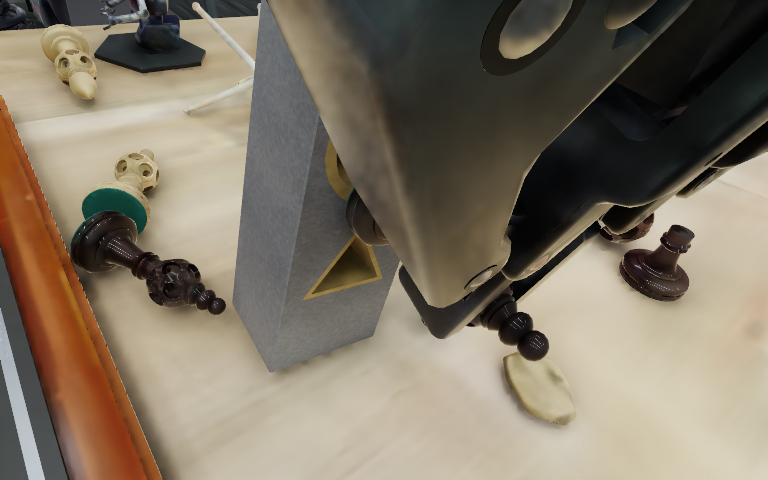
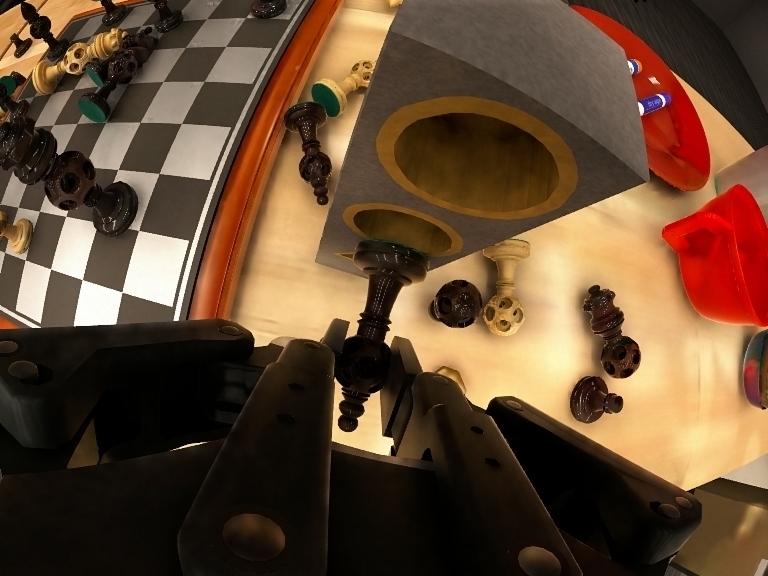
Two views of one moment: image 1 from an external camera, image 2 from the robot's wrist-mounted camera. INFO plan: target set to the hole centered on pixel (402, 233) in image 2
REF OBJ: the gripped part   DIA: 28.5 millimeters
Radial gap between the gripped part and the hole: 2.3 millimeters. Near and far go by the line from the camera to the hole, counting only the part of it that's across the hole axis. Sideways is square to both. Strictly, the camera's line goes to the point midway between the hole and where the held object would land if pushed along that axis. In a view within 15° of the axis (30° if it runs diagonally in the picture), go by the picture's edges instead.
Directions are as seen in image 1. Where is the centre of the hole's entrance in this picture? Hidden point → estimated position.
[385, 146]
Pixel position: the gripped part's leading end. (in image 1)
[382, 197]
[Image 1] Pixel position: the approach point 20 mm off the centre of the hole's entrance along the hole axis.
[426, 181]
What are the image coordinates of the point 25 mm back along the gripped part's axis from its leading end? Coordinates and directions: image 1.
[430, 245]
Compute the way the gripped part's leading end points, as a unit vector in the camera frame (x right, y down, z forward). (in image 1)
[-0.55, -0.61, 0.58]
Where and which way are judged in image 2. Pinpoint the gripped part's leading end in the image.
[394, 252]
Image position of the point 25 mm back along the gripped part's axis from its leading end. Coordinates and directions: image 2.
[376, 317]
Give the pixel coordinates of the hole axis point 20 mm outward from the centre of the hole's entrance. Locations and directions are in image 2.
[386, 292]
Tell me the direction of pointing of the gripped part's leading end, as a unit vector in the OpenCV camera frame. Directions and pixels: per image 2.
[0.27, -0.95, 0.16]
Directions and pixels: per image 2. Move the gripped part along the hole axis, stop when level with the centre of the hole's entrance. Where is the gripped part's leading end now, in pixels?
[395, 247]
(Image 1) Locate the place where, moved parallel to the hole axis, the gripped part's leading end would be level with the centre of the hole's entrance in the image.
[378, 193]
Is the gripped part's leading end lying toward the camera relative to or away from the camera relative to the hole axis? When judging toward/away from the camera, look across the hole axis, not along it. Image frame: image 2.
Away
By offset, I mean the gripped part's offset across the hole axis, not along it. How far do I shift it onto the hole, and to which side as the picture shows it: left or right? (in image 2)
0.9 mm to the right
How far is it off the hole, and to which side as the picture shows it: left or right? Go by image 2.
0.9 mm to the left
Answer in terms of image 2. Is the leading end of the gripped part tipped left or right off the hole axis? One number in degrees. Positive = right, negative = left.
0
